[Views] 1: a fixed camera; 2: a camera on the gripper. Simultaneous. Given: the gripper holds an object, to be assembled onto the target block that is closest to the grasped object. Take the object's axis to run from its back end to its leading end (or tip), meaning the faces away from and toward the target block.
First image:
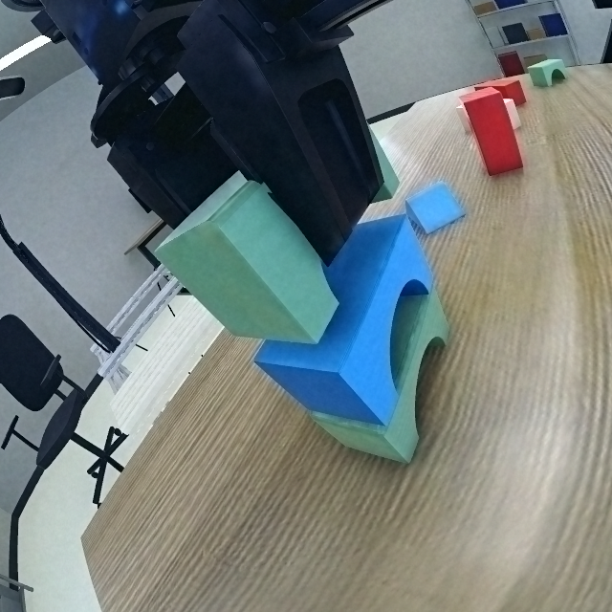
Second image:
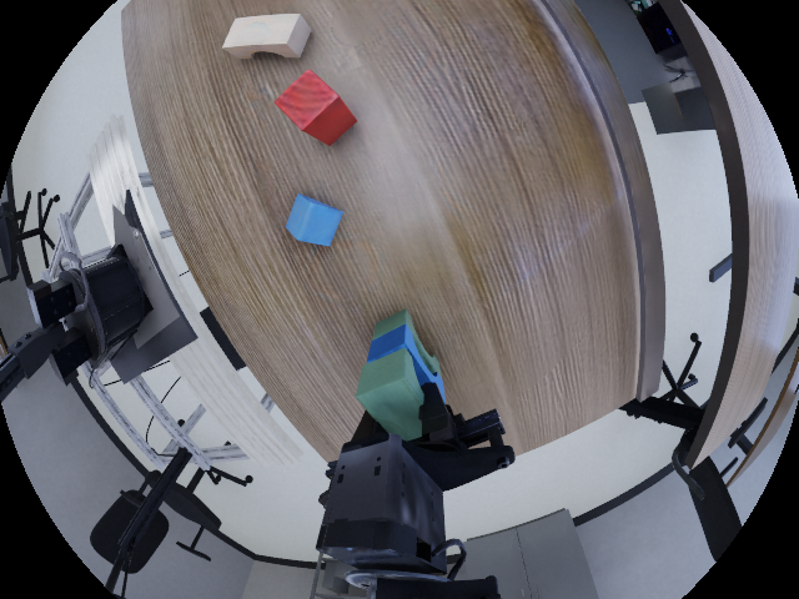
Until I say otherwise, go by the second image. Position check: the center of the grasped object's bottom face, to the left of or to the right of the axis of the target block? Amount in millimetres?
Left, 0.6 mm

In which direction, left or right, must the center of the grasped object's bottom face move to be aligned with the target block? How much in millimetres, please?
Right, 0.6 mm

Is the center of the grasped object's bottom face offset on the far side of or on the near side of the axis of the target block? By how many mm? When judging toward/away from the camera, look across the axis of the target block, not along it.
Near side, 2.1 mm

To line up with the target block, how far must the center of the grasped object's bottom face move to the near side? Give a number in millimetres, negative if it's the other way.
-2.1

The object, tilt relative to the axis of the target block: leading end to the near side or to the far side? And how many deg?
Near side, 1 degree

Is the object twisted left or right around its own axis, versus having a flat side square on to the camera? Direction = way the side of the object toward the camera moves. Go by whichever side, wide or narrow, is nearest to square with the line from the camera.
Left

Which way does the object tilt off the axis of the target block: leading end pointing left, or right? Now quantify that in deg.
0 degrees

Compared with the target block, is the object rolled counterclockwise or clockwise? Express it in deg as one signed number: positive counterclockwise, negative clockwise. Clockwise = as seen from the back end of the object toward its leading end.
-2

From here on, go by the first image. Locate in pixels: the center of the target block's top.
(336, 278)

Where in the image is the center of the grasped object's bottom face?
(325, 251)

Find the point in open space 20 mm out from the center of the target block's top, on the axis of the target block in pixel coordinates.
(298, 223)

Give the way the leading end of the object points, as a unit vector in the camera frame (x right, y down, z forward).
[0.54, 0.66, 0.53]

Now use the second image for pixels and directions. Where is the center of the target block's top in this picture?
(408, 385)

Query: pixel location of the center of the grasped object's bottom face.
(407, 390)

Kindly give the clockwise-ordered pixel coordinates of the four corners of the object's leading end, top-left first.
(362, 365), (405, 346), (446, 411), (408, 425)

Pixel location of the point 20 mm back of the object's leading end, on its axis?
(406, 412)

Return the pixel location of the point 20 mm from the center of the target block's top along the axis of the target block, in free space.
(407, 404)

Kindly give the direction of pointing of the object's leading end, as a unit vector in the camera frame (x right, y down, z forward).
[0.04, -0.37, 0.93]

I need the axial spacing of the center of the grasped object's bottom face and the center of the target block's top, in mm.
8.6 mm

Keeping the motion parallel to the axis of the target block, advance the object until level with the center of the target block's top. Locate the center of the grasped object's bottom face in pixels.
(407, 382)

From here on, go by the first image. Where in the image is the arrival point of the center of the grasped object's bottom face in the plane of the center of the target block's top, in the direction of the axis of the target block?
(340, 273)
